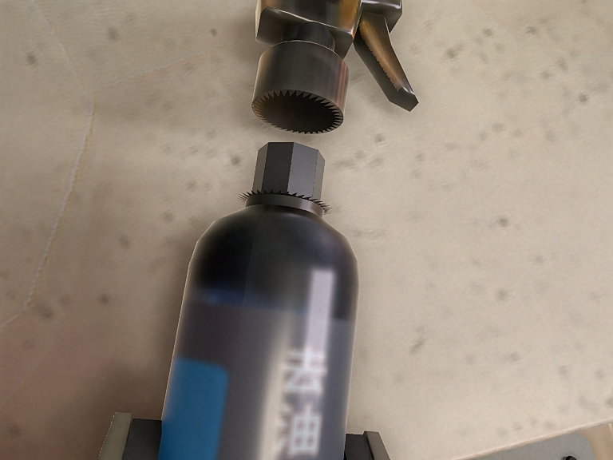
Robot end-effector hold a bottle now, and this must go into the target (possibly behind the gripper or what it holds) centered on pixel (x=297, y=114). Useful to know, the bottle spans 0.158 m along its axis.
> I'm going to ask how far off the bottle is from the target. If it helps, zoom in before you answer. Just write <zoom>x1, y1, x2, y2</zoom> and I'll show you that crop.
<zoom>170, 20, 540, 390</zoom>
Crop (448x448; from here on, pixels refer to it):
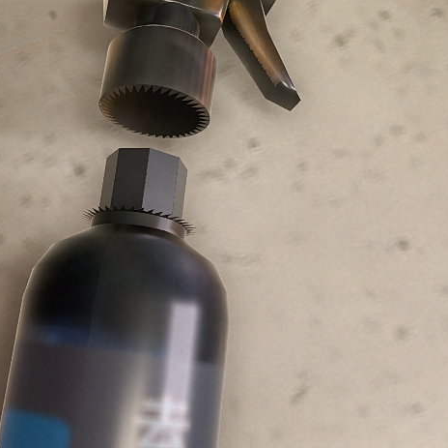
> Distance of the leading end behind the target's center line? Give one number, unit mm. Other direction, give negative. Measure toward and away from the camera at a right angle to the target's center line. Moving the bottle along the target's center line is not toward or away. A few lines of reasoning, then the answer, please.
Leading end at (147, 163), target at (154, 114)
Gap along the axis ≈ 14.5 mm
Pushed straight in, it lands at (155, 112)
Its miss has a component of 2.7 px toward the viewer
Scale that way ≈ 1.74 px/mm
Offset = 2.7 / 1.74 = 1.6 mm
Answer: -1.6
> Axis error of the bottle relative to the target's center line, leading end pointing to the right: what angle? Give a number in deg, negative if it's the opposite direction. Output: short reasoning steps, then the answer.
Leading end at (147, 163)
50 mm back along its center line: (120, 361)
If it were straight, that would be at (117, 361)
The difference has a component of 2.4 px to the right
At about 4.23 px/mm, that's 2.4 / 4.23 = 0.6 mm
Its back end leans asin(0.6 / 50) = 1° that way, so its leading end points to the left
Answer: -1
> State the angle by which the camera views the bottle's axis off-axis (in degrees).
69
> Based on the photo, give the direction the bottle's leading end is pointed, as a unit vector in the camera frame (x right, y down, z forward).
[0.12, -0.97, 0.21]
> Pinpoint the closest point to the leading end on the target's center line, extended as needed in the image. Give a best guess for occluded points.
(146, 165)
